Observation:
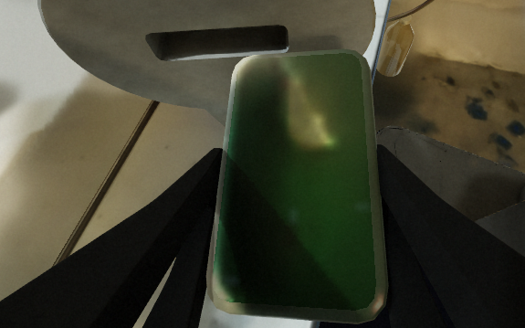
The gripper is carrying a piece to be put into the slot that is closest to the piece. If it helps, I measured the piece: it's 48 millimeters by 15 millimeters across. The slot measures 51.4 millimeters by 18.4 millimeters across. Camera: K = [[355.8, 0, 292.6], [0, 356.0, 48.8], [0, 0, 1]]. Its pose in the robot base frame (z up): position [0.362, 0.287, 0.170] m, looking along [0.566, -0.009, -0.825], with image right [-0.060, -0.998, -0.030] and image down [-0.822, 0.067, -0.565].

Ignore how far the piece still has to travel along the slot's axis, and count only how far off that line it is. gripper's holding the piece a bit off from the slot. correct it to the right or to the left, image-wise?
to the left
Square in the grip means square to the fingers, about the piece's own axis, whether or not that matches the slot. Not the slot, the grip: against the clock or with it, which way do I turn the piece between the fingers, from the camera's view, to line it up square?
with
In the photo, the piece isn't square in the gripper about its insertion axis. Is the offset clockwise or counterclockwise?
Counterclockwise
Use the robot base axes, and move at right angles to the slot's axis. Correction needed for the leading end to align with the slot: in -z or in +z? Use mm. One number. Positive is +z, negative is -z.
1
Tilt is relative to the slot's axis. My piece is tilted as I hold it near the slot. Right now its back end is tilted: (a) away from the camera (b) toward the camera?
a
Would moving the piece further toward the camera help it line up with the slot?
No
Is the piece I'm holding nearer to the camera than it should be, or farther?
It's nearer than it should be.
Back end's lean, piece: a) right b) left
b
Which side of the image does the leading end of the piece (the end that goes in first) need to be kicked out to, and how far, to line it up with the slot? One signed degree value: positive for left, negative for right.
5°
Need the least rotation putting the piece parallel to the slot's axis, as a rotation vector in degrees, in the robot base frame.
[0, 5, 5]
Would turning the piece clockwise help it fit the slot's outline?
Yes.
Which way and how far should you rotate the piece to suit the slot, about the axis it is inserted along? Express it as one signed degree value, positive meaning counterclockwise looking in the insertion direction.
-10°
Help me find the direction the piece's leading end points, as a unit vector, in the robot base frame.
[0.99, -0.09, 0.09]
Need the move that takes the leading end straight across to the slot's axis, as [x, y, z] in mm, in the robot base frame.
[0.0, 30.0, 0.6]
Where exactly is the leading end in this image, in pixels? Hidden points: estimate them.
[301, 58]
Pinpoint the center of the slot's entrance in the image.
[219, 44]
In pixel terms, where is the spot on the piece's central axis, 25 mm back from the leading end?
[299, 126]
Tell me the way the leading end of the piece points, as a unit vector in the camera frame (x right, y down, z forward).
[0.03, -0.87, 0.49]
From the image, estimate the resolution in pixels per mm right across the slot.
2.7
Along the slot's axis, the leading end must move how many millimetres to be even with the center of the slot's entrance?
9 mm
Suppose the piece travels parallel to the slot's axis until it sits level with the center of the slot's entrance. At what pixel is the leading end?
[299, 39]
